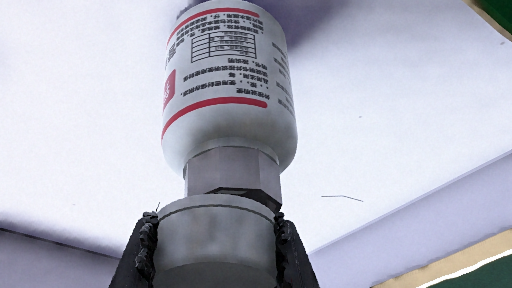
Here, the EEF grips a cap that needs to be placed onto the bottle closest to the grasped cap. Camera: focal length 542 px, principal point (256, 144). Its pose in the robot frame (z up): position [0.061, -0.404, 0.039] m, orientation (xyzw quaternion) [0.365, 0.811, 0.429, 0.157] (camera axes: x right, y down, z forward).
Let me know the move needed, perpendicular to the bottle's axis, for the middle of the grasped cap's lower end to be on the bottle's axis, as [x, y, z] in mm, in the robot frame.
[-2.5, 3.2, 0.0]
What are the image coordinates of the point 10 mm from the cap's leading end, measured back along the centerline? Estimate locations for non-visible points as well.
(215, 264)
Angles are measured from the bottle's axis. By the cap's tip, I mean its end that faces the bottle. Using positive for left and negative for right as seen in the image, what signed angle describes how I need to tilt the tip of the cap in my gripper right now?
2°
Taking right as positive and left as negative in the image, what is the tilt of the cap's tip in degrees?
2°
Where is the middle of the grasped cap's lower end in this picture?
(215, 225)
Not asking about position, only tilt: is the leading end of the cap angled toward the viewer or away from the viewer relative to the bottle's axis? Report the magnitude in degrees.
1 deg away
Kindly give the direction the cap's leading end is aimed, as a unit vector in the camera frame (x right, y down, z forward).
[-0.02, -0.81, 0.59]
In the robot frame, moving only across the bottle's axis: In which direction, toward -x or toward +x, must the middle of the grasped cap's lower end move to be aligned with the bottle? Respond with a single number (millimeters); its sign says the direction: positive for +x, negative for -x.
-2.5
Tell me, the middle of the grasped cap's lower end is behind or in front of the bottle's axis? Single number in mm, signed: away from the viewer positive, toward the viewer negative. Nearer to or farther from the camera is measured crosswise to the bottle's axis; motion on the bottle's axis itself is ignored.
-0.2
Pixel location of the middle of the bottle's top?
(232, 212)
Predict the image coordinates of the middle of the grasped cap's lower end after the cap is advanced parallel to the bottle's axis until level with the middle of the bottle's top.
(215, 212)
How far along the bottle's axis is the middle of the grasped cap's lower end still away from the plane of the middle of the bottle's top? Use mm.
3.5 mm
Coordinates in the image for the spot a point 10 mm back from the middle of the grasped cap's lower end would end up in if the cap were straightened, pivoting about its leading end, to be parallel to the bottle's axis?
(216, 264)
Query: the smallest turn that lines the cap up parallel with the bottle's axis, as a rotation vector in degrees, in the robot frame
[-2, -1, 0]
